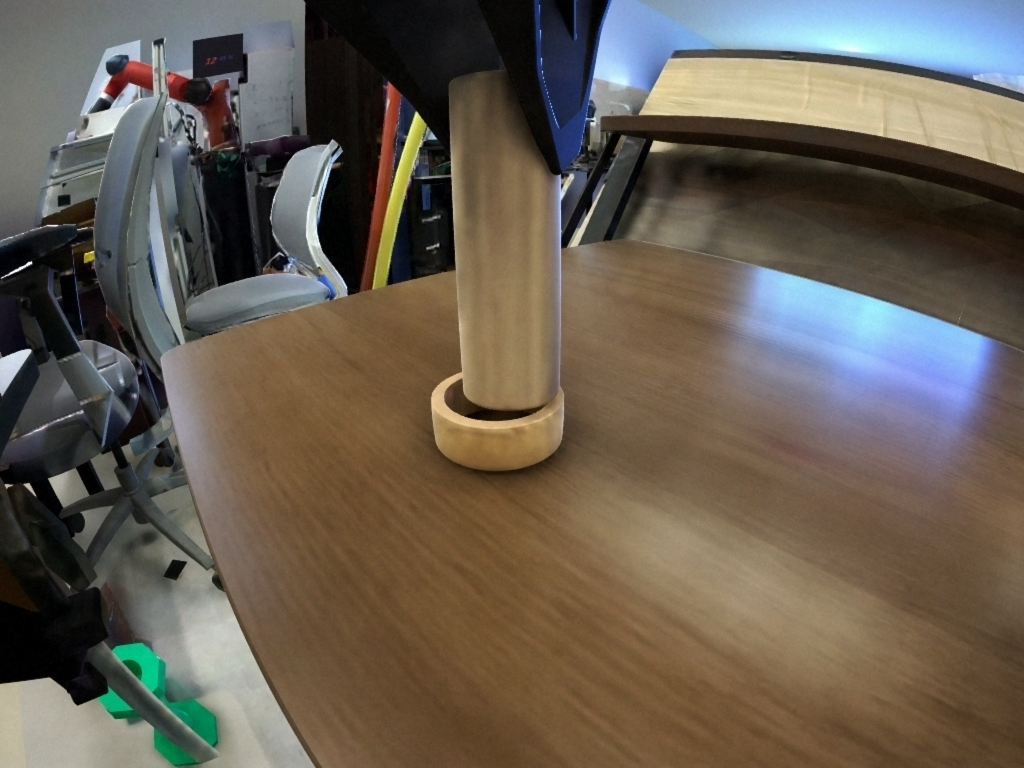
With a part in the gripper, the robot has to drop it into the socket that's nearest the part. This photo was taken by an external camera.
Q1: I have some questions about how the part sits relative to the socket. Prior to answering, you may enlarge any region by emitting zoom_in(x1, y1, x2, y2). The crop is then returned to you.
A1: zoom_in(180, 0, 740, 560)
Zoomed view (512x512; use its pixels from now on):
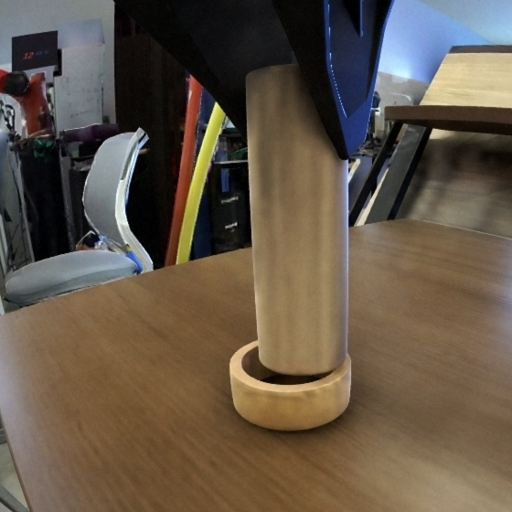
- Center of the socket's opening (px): [290, 359]
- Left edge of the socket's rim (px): [241, 360]
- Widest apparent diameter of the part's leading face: 88 px
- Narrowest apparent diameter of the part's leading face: 37 px
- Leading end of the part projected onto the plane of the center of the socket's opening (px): [303, 359]
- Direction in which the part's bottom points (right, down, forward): [0.03, 0.91, 0.41]

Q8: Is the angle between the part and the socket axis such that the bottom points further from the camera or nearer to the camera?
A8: Nearer
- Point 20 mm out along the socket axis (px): [288, 303]
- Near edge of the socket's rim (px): [290, 384]
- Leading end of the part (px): [303, 356]
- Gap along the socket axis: 1.1 mm
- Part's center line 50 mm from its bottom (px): [298, 203]
